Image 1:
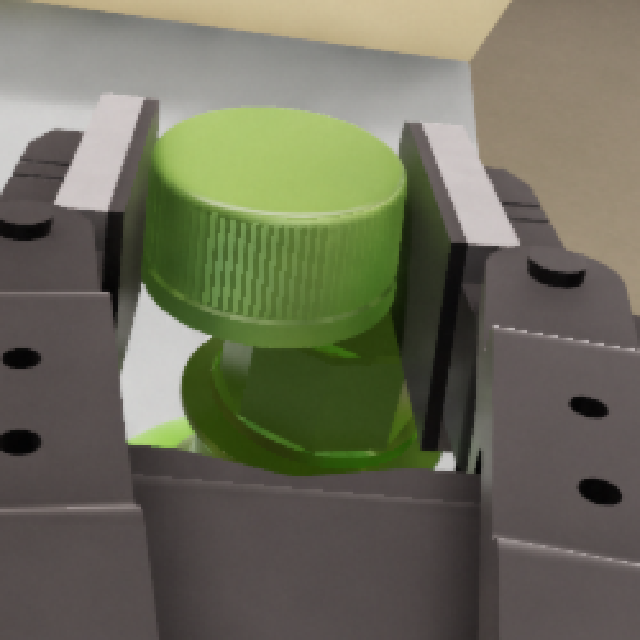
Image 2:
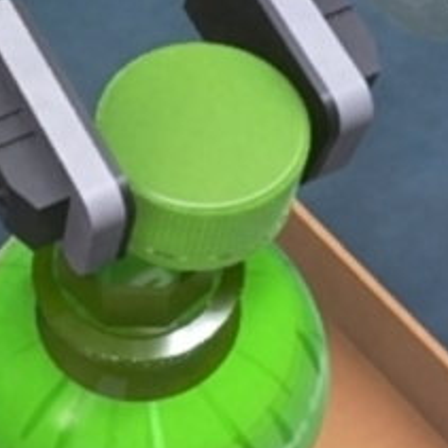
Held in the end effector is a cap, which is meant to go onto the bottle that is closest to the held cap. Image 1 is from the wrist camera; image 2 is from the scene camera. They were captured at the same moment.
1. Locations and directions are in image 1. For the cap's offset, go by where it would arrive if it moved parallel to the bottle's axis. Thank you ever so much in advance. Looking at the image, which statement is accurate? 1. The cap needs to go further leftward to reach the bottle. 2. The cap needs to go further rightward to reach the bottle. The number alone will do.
2

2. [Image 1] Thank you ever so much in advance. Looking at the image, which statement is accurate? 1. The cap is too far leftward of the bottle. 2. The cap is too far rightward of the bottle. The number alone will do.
1

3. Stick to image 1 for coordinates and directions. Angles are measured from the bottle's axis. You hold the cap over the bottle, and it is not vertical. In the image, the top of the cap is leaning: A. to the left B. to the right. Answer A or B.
A

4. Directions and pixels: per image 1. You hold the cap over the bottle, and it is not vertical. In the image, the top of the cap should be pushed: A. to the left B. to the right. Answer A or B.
B

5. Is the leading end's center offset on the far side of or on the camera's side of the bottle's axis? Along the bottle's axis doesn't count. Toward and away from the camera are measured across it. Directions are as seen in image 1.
Camera's side

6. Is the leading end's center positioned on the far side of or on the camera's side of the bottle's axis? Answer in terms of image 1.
Camera's side
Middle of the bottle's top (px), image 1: (337, 306)
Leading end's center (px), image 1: (268, 275)
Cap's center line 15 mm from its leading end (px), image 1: (279, 161)
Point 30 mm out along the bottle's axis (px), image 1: (392, 80)
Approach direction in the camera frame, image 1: [-0.18, 0.92, 0.35]
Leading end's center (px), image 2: (188, 183)
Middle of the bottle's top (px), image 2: (136, 225)
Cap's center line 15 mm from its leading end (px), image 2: (201, 126)
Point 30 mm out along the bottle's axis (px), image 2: (136, 119)
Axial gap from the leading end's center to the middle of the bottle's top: 3.4 mm
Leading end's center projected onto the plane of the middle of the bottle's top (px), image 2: (187, 194)
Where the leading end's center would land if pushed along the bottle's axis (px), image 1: (262, 299)

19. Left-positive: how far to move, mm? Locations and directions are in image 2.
7.3 mm

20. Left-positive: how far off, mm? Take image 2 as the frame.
-7.3 mm
